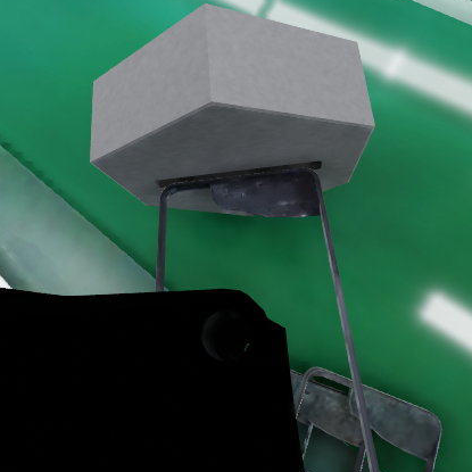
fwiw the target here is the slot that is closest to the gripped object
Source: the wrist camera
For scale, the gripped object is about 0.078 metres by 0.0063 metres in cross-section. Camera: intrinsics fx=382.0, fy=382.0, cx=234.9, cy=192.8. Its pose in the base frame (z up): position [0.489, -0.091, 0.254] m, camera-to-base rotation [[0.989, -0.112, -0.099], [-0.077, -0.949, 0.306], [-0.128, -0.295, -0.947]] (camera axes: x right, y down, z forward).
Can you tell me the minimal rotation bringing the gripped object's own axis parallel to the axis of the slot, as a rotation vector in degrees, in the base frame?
[13, 0, -1]
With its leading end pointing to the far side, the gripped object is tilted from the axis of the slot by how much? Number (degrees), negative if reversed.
13.3
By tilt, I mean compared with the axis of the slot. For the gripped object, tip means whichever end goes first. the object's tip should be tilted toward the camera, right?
yes
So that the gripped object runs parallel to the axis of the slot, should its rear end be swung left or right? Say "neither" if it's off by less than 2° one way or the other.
neither
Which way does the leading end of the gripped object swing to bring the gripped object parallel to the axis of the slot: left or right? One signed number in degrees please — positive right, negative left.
-0.6
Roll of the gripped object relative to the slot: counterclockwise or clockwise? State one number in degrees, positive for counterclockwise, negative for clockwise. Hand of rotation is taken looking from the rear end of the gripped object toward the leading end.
-0.9
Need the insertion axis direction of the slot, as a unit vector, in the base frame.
[0.00, 1.00, 0.00]
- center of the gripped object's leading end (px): x=238, y=177
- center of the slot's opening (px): x=237, y=174
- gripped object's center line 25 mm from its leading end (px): x=241, y=222
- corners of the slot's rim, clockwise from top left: x=153, y=180, x=322, y=160, x=320, y=168, x=160, y=187
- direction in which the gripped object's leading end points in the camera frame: [-0.06, -0.85, 0.52]
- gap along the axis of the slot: 1.6 mm
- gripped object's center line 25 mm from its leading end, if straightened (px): x=242, y=226
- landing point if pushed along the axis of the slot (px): x=237, y=174
